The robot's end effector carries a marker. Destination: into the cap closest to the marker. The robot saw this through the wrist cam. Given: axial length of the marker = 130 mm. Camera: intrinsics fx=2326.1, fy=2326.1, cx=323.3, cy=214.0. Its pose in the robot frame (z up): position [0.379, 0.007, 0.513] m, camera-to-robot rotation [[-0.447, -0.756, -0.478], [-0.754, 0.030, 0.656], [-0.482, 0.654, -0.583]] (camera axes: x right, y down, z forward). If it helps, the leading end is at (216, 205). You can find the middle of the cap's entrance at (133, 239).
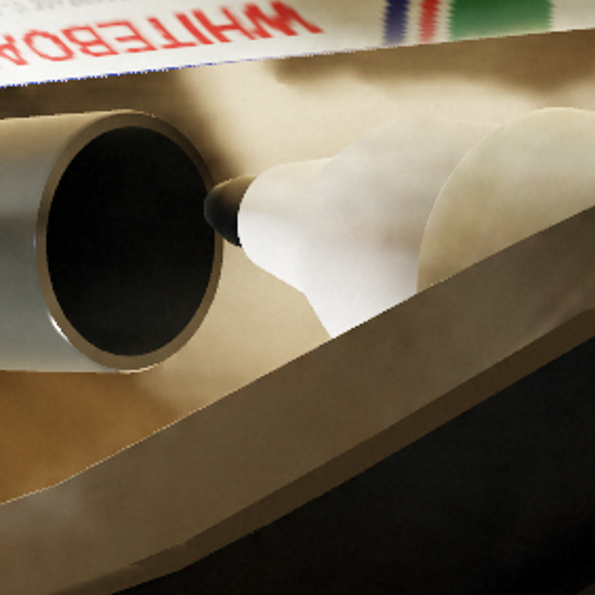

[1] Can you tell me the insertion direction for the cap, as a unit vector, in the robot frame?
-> [0.00, 1.00, 0.00]
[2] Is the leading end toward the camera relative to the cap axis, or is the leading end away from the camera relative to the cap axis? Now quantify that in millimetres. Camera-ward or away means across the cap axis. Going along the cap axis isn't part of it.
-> away, 0.2 mm
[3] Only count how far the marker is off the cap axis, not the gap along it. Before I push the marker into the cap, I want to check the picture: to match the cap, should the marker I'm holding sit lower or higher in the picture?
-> lower
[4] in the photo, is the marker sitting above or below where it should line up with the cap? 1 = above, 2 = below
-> 1
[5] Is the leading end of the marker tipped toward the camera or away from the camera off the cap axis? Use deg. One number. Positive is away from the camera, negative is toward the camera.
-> 13
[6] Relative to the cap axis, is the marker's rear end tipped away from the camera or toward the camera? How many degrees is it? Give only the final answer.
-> toward, 13°
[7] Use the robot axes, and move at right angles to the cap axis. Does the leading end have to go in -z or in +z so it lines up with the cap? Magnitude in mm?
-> +z, 1.3 mm
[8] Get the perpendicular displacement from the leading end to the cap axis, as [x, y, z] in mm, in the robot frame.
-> [-1.3, 0.0, 1.3]
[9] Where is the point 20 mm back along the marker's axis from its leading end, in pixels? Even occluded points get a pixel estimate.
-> (440, 247)
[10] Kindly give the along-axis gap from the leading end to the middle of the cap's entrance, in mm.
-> 6.6 mm
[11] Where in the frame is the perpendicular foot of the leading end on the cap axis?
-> (215, 237)
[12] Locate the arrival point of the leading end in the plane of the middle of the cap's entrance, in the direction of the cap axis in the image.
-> (134, 208)
